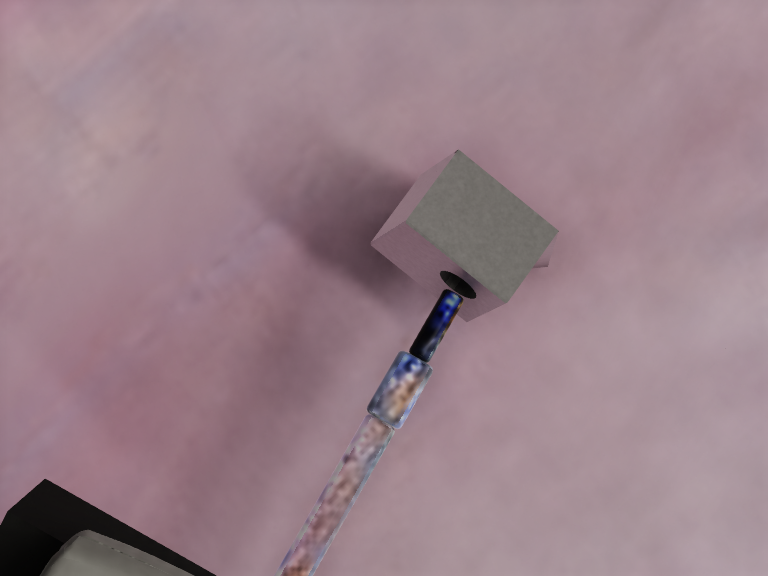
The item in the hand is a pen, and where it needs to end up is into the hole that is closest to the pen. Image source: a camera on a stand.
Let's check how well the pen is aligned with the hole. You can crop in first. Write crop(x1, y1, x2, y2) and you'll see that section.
crop(360, 210, 540, 390)
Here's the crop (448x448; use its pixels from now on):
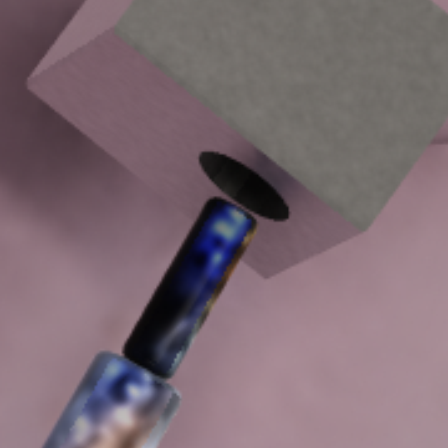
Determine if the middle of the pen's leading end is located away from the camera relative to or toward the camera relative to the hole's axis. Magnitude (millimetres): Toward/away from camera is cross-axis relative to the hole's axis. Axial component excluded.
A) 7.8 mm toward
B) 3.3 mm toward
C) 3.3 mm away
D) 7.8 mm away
C
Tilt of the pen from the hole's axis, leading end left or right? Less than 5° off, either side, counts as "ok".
left
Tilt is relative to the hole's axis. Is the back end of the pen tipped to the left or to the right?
right
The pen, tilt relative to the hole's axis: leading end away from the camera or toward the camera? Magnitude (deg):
toward, 14°
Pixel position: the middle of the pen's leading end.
(236, 207)
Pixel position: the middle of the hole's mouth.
(244, 186)
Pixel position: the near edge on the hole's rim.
(254, 171)
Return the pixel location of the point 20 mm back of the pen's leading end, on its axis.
(139, 377)
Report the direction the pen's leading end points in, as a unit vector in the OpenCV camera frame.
[0.50, -0.86, 0.07]
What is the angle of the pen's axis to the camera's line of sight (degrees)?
85°
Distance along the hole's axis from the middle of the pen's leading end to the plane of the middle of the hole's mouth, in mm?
1.1 mm
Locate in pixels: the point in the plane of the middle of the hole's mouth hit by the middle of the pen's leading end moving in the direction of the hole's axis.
(242, 198)
